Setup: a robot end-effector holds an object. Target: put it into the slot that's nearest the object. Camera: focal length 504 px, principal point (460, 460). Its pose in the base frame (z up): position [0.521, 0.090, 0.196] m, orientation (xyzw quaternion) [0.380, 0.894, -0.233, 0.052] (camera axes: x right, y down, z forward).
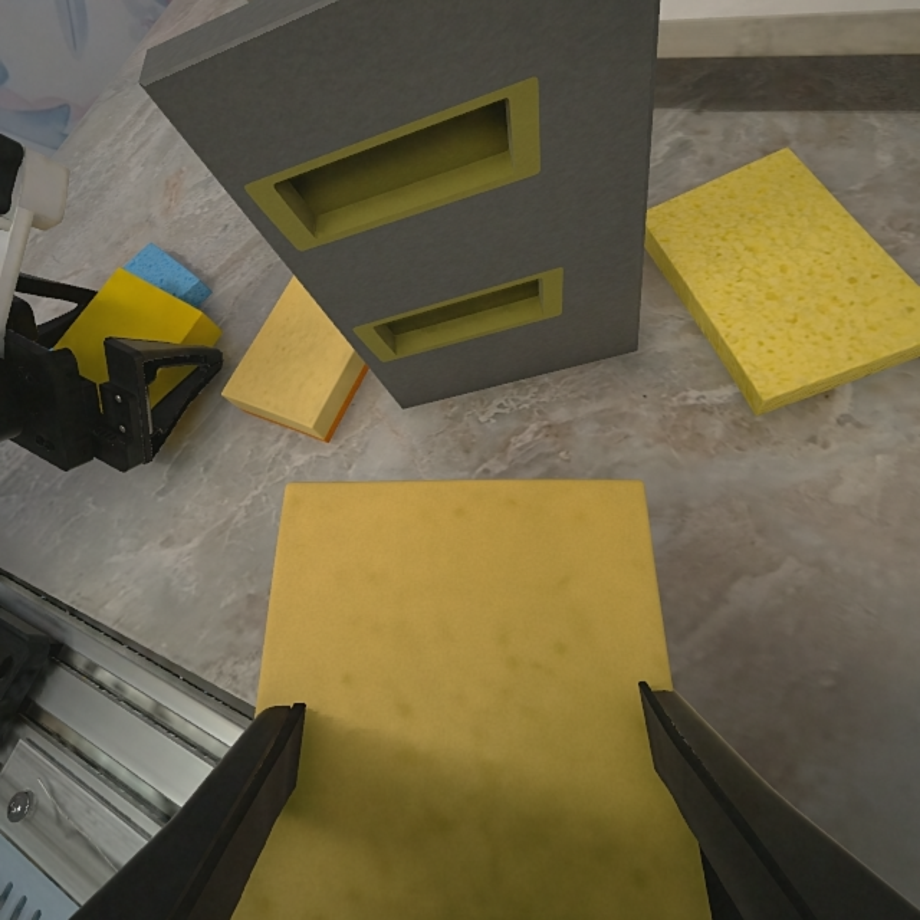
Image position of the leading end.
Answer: (464, 497)

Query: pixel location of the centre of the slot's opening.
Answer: (399, 177)

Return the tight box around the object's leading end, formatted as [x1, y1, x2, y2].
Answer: [292, 475, 638, 514]

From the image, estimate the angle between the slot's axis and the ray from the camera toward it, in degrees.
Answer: 36°

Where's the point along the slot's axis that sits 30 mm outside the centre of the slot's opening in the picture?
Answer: (405, 251)

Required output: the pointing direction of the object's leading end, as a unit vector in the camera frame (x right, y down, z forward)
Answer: [-0.01, -0.90, 0.43]

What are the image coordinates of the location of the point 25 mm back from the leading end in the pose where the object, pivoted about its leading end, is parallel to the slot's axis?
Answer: (479, 618)

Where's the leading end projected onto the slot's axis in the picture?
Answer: (427, 501)

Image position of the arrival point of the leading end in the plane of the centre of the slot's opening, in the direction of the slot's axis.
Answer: (425, 176)

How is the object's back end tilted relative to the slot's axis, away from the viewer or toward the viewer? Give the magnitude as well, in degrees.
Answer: toward, 1°

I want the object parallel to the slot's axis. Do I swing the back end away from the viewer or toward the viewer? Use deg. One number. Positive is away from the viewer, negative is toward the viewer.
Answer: +1

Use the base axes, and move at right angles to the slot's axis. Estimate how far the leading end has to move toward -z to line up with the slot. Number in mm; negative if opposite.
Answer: -2

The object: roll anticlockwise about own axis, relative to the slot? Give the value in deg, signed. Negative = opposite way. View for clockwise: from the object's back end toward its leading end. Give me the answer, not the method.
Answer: -16

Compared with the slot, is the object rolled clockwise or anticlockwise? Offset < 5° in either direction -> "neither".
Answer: clockwise

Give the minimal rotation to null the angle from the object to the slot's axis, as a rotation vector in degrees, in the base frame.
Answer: [-2, 1, 5]

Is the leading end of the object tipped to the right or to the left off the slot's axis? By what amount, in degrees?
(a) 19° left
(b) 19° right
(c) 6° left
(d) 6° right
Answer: d

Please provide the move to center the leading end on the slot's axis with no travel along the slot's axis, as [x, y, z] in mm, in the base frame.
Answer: [6.0, -4.4, 2.2]

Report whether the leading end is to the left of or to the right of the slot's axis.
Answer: right

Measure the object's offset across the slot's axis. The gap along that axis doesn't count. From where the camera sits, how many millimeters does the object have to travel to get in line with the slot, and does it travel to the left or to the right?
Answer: 8 mm, to the left
